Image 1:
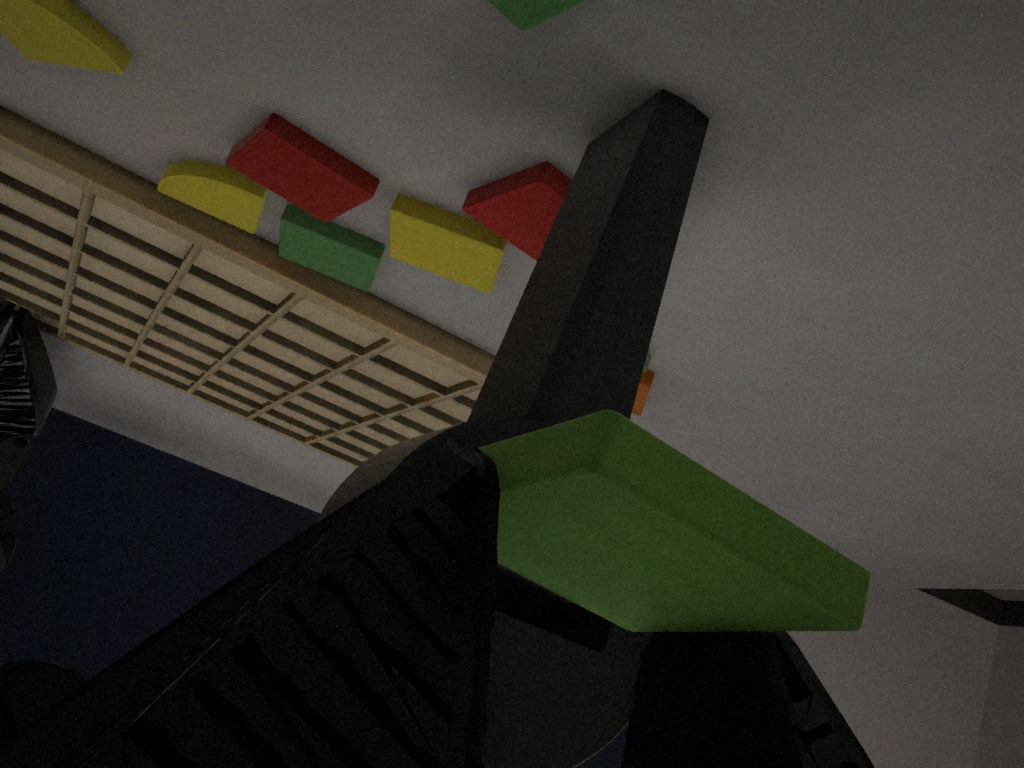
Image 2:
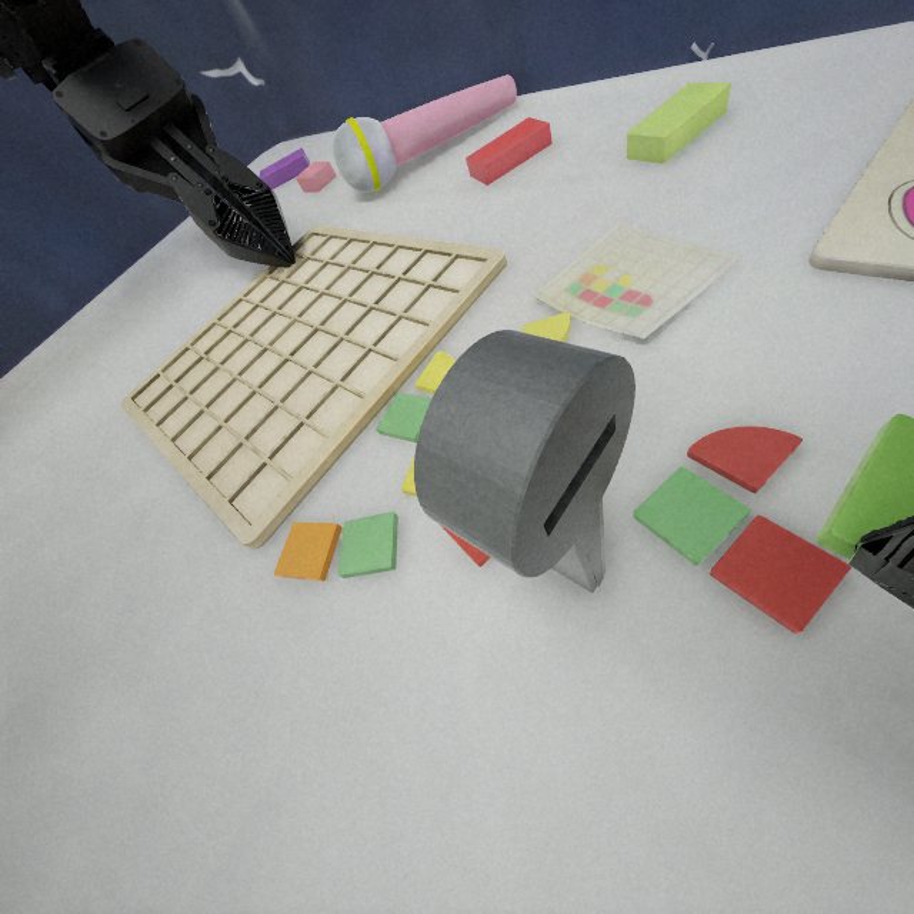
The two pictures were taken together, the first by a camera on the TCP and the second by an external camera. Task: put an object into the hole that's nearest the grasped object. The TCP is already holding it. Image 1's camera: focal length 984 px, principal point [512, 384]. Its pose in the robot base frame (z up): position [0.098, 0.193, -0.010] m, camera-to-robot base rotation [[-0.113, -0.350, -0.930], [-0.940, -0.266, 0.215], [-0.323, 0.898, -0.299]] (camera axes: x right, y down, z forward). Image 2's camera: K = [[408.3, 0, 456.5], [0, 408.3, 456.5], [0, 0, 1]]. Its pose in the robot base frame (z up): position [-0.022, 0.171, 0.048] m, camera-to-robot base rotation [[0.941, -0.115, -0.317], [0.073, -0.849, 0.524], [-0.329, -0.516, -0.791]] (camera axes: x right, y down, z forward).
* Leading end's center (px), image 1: [528, 552]
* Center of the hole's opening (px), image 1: [522, 594]
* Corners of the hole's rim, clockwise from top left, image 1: [436, 531], [616, 608], [602, 653], [419, 579]
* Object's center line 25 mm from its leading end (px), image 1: [743, 526]
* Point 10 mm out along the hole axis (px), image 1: [559, 598]
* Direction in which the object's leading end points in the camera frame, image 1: [-0.54, 0.21, 0.82]
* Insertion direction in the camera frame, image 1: [-0.42, 0.15, 0.90]
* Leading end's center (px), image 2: [856, 474]
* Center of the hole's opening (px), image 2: [582, 474]
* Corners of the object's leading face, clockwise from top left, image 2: [879, 426], [898, 410], [828, 531], [812, 541]
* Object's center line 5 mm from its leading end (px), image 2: [897, 492]
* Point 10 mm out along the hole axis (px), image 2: [633, 496]
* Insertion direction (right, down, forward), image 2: [-0.75, -0.37, 0.55]
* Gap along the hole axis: 36.1 mm
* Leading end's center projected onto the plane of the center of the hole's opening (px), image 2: [624, 404]
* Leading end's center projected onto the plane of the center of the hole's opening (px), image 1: [395, 550]

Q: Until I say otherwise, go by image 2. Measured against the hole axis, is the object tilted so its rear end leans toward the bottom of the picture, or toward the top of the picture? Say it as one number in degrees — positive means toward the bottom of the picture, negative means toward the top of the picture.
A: 8

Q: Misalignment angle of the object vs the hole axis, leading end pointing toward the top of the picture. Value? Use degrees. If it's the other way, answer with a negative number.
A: 8

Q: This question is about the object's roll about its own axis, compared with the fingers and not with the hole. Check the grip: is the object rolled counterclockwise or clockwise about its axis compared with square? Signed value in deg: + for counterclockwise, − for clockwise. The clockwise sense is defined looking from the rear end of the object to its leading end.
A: 0

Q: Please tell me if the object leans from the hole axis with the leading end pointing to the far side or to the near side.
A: Near side

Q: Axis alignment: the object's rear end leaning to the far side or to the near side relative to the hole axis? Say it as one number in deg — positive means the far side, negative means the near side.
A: 3

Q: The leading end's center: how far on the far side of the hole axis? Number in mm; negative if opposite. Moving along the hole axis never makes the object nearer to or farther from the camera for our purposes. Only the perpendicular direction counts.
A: 7.9

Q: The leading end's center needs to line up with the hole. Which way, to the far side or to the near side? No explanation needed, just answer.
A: Near side

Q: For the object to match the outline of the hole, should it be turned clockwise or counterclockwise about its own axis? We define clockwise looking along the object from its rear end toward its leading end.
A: Counterclockwise

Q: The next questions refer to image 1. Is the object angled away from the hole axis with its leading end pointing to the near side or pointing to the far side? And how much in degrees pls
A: Near side, 7 degrees

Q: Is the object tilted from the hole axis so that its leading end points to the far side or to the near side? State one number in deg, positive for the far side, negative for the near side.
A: -7
